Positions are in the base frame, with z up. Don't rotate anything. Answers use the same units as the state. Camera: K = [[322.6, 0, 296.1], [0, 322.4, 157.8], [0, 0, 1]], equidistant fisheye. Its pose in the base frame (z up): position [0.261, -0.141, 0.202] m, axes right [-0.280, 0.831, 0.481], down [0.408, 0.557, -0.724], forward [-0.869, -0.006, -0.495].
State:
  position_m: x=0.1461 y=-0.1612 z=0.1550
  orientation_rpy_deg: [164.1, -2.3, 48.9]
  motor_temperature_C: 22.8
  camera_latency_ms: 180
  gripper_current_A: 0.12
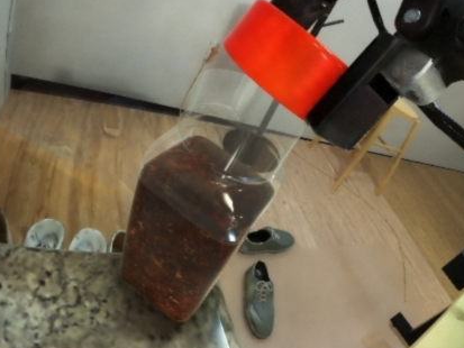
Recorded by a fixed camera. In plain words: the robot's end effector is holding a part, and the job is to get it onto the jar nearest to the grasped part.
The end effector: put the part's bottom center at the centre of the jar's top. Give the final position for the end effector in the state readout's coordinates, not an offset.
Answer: x=0.1416 y=-0.1697 z=0.1410

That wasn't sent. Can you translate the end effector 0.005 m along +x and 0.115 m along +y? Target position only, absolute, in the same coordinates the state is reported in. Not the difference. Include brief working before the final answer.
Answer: Now at x=0.1461 y=-0.1612 z=0.1550
Move by x=0.0050 y=0.1150 z=0.0000
x: 0.1461 + 0.0050 = 0.1511
y: -0.1612 + 0.1150 = -0.0462
z: 0.1550 + 0.0000 = 0.1550
Answer: x=0.1511 y=-0.0462 z=0.1550

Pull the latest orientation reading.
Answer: [164.1, -2.3, 48.9]
